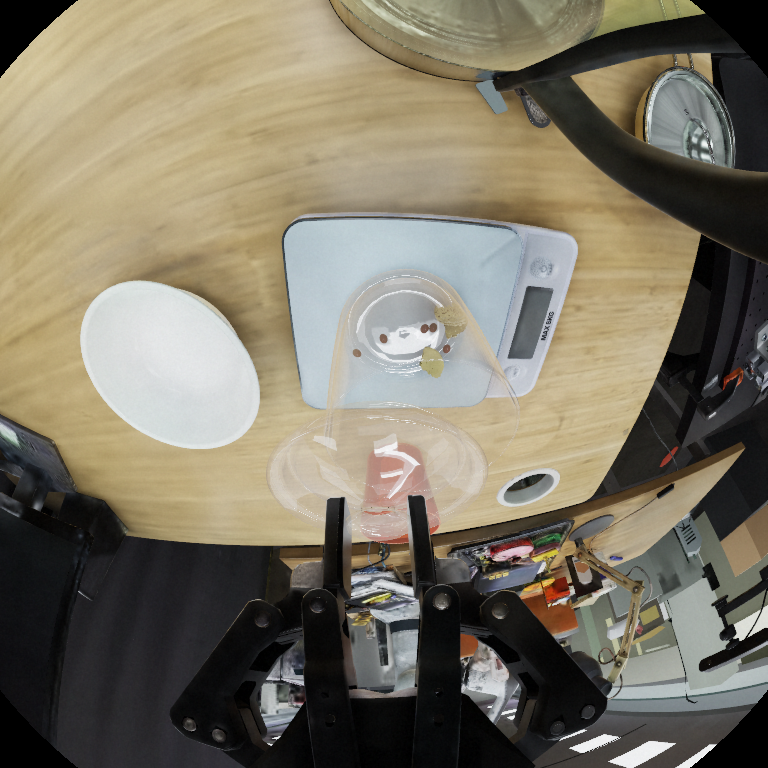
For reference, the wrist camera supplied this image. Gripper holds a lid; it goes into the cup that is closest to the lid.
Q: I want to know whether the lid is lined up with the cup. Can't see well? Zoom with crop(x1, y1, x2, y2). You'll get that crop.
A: crop(190, 200, 640, 650)
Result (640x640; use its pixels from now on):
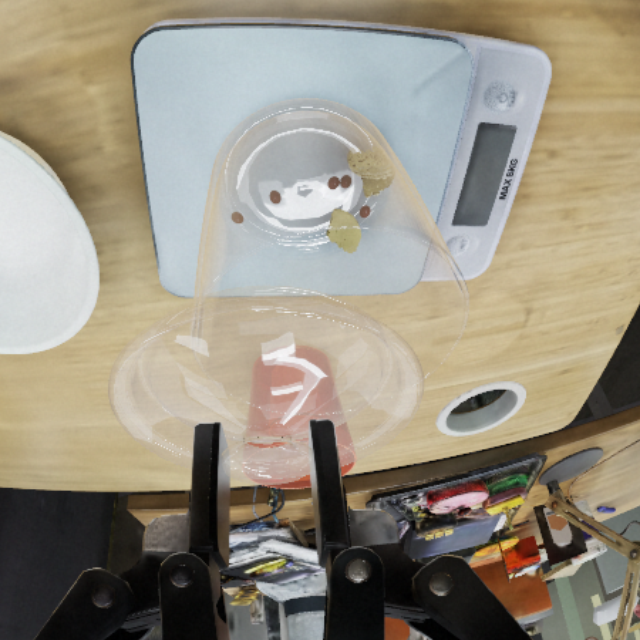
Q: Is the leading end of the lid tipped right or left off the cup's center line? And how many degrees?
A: 1° right
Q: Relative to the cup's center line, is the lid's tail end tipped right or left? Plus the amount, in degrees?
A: 1° left
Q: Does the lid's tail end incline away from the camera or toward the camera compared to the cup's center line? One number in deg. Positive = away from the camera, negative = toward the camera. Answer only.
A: 0
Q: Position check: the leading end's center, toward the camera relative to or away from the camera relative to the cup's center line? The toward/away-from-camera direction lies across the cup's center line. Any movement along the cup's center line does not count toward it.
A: away
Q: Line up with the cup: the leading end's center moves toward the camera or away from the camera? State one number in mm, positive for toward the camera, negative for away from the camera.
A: +6
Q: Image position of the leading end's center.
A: [265, 377]
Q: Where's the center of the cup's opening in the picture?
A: [333, 340]
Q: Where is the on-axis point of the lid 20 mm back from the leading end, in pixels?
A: [267, 434]
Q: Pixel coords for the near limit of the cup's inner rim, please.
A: [329, 230]
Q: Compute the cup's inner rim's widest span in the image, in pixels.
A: 273
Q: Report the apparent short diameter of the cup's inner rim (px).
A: 179
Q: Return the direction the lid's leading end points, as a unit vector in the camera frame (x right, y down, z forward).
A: [-0.04, -0.65, 0.76]
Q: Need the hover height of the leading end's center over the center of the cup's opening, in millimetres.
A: 7
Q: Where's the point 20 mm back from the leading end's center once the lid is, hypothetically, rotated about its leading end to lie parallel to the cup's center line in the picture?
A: [268, 433]
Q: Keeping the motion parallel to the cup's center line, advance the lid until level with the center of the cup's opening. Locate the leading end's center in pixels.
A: [264, 359]
